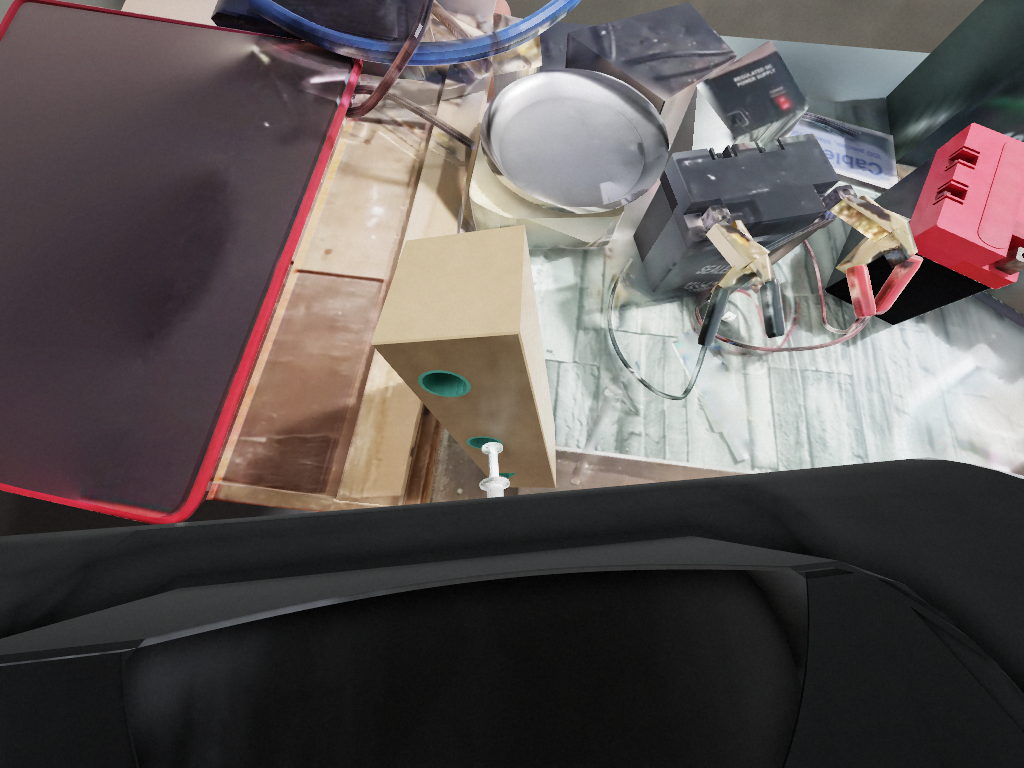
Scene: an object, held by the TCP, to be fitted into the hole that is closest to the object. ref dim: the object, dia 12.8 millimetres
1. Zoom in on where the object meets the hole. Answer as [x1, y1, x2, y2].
[420, 420, 520, 520]
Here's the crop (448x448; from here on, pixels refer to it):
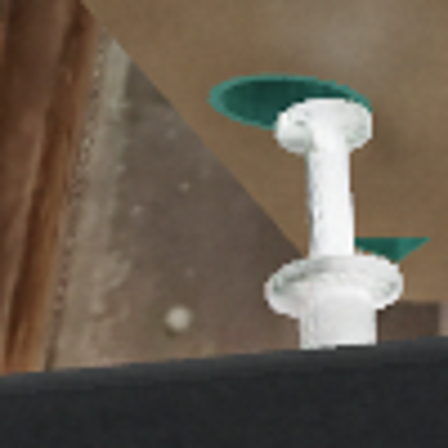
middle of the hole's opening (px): [290, 104]
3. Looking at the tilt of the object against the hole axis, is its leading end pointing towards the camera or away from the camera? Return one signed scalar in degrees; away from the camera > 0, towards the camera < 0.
7.9
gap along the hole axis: 1.9 mm
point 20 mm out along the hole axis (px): [271, 296]
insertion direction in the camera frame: [0.05, -0.86, 0.51]
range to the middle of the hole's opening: 15.7 cm
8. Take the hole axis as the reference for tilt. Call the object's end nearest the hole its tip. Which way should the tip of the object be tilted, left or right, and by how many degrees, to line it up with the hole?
Right, 7.4 degrees
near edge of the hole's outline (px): [291, 79]
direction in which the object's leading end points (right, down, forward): [-0.09, -0.78, 0.61]
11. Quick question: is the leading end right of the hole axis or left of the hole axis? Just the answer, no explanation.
right
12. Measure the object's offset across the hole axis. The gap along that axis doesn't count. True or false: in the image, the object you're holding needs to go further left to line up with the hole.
True
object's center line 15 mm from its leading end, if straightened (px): [312, 265]
